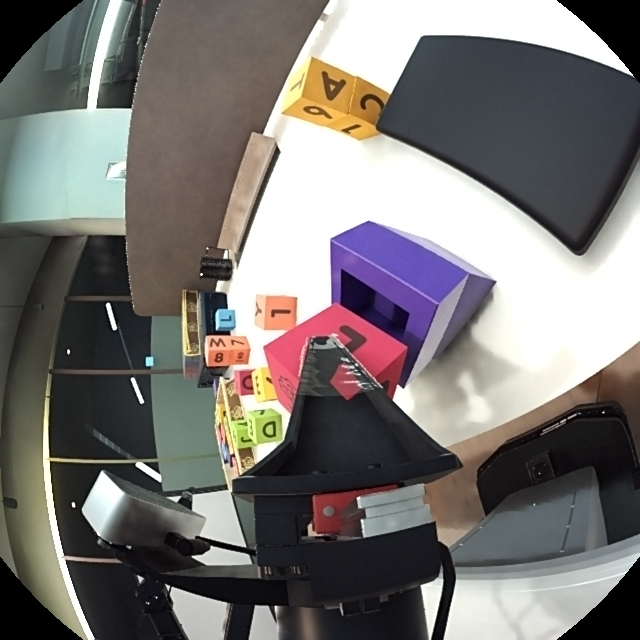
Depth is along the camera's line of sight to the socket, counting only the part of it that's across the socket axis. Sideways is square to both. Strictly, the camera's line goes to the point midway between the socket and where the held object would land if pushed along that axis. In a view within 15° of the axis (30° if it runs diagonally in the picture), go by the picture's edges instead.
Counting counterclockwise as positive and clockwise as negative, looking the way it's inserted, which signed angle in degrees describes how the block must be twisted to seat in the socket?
-5.7°
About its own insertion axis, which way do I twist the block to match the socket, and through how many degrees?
Clockwise, through 5.7 degrees.
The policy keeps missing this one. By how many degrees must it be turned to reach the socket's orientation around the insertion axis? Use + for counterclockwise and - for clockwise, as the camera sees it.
-5.7°
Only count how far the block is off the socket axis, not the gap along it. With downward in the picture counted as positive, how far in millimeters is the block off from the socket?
+15.0 mm
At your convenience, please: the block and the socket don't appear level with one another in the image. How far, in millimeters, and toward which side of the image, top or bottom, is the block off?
Toward the bottom, 15.0 mm
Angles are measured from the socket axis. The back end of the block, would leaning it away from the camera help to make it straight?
Yes
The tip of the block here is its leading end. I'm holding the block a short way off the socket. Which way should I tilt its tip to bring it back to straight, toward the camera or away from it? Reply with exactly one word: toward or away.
toward
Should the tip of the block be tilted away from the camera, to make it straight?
No
